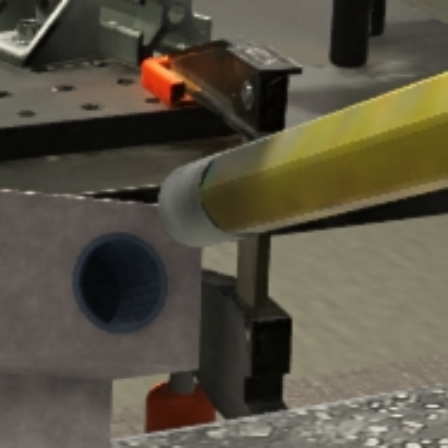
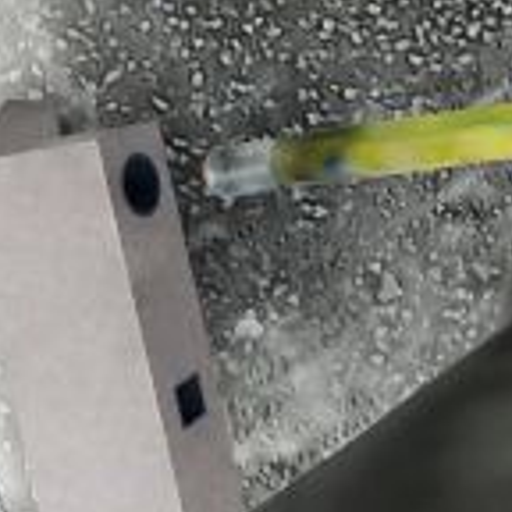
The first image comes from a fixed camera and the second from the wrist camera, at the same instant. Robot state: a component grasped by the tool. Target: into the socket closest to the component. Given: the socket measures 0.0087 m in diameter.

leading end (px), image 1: x=188, y=207
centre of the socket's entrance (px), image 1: x=120, y=282
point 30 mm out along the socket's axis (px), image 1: x=246, y=249
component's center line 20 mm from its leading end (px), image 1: x=277, y=180
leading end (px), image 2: x=213, y=175
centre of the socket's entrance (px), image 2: x=141, y=185
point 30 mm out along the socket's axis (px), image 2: x=315, y=155
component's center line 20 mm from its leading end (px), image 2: x=338, y=157
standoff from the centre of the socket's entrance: 16.1 mm
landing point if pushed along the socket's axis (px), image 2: x=120, y=191
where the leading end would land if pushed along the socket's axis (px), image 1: x=125, y=228
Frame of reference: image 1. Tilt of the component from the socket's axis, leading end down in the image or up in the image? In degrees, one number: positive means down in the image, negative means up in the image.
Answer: -1
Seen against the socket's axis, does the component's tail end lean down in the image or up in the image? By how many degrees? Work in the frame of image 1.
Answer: 1° down
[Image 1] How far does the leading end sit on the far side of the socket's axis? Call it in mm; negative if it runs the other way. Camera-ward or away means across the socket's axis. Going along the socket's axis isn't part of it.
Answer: +2.2
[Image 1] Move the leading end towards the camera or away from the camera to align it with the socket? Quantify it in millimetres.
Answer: 2.2 mm towards
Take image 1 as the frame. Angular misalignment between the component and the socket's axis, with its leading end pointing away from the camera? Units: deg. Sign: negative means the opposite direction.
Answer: +2
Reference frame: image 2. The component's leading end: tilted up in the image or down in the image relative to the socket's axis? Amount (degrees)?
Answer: 1° up
